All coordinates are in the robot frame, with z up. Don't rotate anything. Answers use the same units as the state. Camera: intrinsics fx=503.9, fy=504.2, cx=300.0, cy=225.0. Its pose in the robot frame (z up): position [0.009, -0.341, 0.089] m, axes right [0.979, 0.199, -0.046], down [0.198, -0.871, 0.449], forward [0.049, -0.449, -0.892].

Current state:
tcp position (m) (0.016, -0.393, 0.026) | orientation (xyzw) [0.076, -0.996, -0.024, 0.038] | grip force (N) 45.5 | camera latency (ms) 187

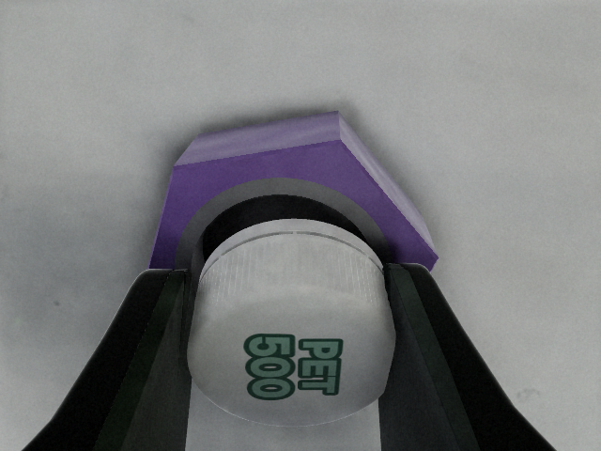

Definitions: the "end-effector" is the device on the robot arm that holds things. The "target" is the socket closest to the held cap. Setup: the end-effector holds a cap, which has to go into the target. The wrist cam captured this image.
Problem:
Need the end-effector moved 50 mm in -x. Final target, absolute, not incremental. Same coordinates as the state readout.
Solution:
(-0.034, -0.393, 0.026)

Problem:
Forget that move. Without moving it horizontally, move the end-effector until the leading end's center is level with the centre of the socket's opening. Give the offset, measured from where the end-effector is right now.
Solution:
(0.000, 0.000, -0.004)
